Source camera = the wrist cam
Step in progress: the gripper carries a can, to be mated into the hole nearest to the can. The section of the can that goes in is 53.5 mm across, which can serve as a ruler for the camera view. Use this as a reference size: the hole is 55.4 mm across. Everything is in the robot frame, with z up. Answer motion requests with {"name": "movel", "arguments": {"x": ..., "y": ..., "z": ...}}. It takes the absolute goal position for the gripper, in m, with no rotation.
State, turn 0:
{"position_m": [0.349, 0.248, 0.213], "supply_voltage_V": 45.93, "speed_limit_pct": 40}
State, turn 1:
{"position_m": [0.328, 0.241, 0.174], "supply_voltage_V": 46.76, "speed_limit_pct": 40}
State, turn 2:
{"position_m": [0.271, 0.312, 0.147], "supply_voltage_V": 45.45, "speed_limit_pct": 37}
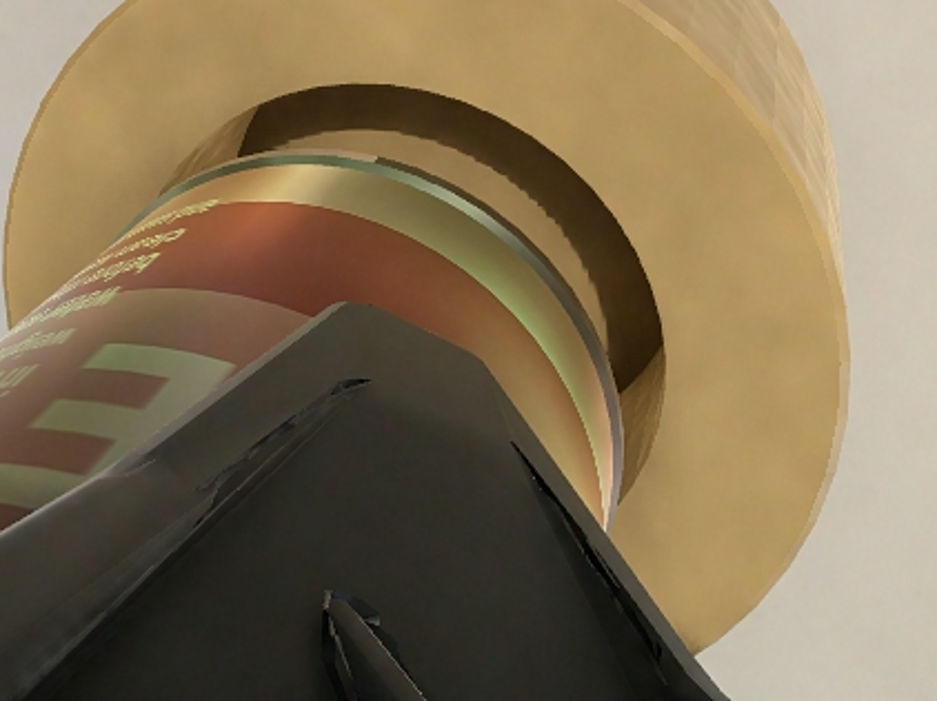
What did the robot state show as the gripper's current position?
[0.271, 0.312, 0.147]
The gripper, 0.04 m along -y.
{"name": "movel", "arguments": {"x": 0.271, "y": 0.272, "z": 0.147}}
